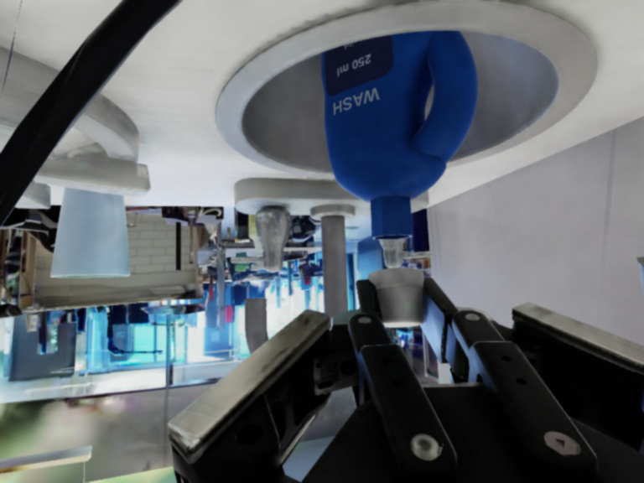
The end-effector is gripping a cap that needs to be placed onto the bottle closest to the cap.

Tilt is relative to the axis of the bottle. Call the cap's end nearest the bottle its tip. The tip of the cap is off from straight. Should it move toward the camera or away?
toward
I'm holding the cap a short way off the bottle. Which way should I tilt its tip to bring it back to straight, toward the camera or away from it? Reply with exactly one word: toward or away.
toward
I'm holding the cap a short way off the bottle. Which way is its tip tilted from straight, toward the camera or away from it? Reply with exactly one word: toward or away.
away
